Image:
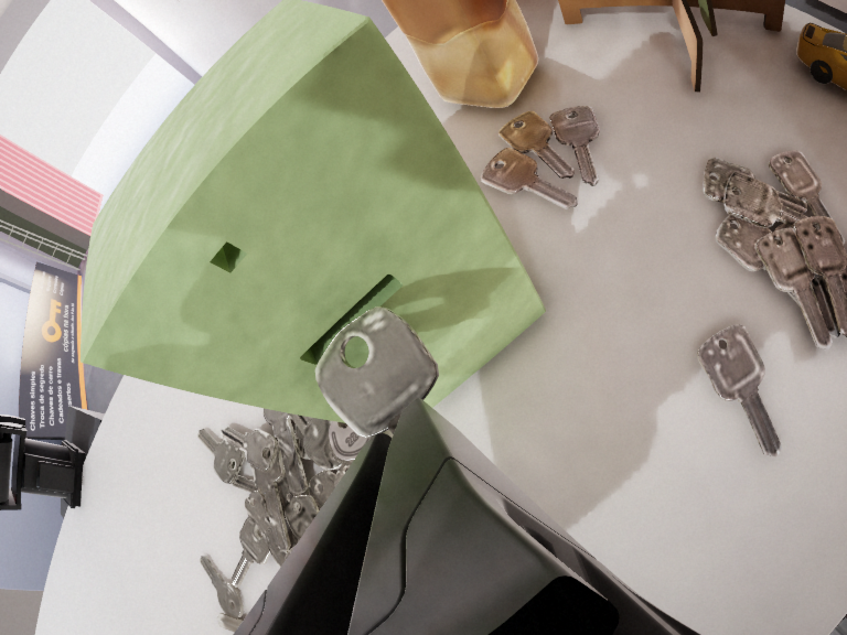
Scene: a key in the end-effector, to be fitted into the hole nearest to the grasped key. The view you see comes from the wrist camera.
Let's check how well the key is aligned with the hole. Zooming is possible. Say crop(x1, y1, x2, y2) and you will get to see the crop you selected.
crop(200, 210, 420, 430)
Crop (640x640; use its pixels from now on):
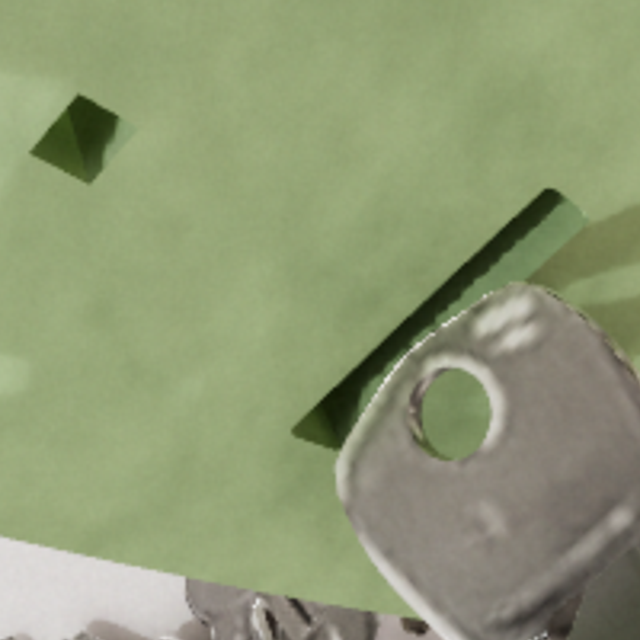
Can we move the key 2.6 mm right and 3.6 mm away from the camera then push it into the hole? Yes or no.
No. Swing the key's back end 8° left and 14° toward the camera, pivoting on its leading end. Then make that move, and slide it straight in.
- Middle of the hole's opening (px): (436, 327)
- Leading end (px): (410, 355)
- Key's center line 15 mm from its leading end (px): (541, 520)
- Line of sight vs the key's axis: 68°
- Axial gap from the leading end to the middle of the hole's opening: 3.6 mm
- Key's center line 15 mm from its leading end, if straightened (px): (506, 522)
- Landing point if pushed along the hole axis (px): (390, 319)
